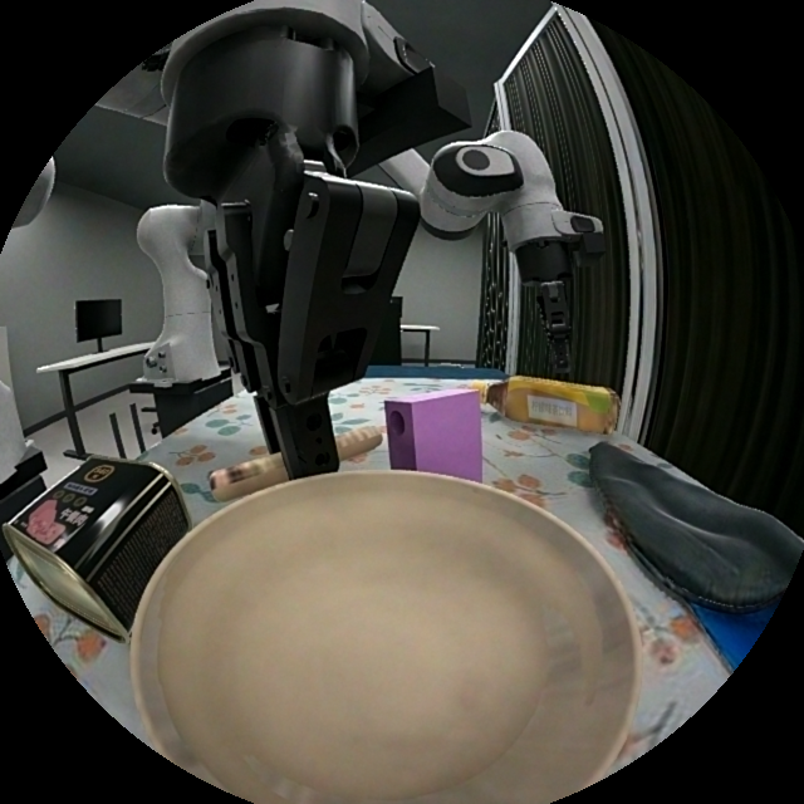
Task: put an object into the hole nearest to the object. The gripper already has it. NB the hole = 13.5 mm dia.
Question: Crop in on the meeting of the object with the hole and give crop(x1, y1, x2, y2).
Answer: crop(310, 350, 440, 480)
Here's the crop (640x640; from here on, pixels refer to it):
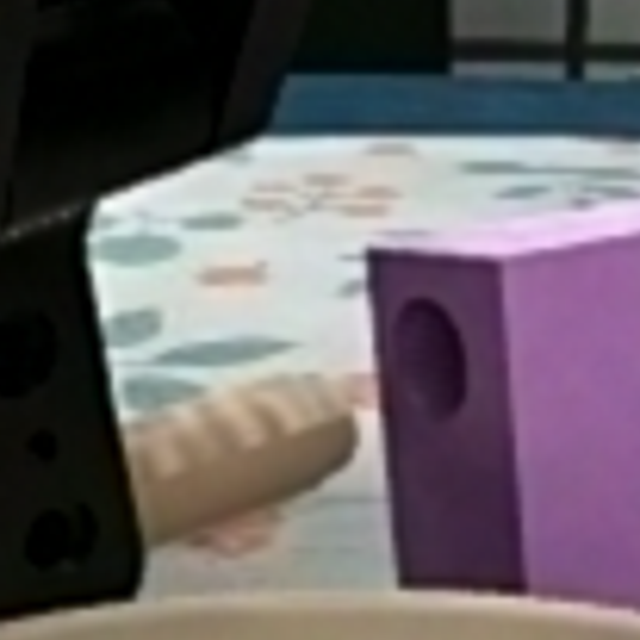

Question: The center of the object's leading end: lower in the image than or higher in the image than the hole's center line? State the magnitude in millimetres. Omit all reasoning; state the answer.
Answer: Lower, 3.9 mm

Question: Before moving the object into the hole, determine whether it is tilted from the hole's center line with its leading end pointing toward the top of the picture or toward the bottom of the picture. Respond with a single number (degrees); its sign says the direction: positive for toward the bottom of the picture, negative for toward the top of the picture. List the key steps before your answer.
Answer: Leading end at (329, 420)
20 mm back along its center line: (176, 472)
If it were straight, that would be at (158, 459)
The difference has a component of 16.2 px toward the bottom of the picture
At about 10.17 px/mm, that's 16.2 / 10.17 = 1.6 mm
Its tail end leans asin(1.6 / 20) = 5° that way, so its leading end points toward the top of the picture
Answer: -5

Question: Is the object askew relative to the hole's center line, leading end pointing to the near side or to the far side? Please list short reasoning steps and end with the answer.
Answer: If it were straight, the object would be seen about 61° from end-on
It's seen about 53° from end-on
Its tail end leans 61 - 53 = 8° to the near side, so its leading end points to the far side
Answer: Far side

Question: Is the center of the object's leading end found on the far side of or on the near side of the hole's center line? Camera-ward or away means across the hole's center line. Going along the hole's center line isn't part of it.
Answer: Far side

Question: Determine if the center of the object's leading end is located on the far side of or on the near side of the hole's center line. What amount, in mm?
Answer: Far side, 7.6 mm

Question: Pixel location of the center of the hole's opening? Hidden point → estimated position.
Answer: (429, 359)

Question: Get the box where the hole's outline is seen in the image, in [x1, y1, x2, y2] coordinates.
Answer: [392, 296, 467, 422]

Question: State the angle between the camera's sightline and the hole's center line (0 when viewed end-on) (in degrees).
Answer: 57°

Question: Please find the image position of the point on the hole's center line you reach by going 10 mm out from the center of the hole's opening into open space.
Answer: (348, 377)

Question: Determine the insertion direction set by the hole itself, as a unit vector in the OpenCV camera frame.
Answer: [0.81, -0.14, 0.57]

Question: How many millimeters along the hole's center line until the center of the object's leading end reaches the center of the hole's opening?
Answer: 9.0 mm

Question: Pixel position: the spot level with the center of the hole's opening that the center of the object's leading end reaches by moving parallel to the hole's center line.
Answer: (399, 403)
